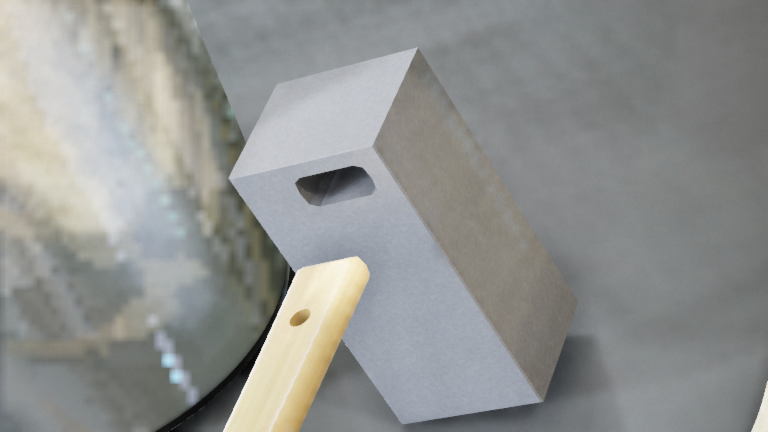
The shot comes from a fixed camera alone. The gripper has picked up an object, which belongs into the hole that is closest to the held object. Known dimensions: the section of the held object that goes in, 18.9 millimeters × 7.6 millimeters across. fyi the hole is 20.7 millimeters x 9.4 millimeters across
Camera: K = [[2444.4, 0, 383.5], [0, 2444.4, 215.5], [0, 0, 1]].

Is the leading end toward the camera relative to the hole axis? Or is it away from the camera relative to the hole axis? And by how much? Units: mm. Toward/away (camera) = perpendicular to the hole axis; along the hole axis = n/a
away, 11 mm
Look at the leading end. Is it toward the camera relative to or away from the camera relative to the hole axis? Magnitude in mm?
away, 11 mm
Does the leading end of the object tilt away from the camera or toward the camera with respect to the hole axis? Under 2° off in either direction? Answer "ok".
ok
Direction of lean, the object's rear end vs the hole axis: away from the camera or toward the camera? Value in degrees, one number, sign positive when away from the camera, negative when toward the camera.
-0.1
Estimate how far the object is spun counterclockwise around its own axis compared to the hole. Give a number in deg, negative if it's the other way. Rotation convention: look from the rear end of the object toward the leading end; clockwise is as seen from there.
+0.4
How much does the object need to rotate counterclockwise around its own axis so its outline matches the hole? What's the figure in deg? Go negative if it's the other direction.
-0.4
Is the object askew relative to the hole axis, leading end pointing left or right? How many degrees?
right, 0.6°
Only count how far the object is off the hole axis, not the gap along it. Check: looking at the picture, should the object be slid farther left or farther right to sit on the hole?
Farther left
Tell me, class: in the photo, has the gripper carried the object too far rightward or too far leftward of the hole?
It has carried it too far rightward.
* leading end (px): (335, 268)
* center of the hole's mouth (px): (335, 186)
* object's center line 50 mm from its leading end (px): (263, 422)
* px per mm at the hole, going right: 4.2
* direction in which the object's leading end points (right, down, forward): [0.31, -0.67, 0.68]
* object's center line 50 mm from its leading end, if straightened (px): (265, 423)
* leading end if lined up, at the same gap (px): (316, 226)
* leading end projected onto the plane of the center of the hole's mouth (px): (353, 228)
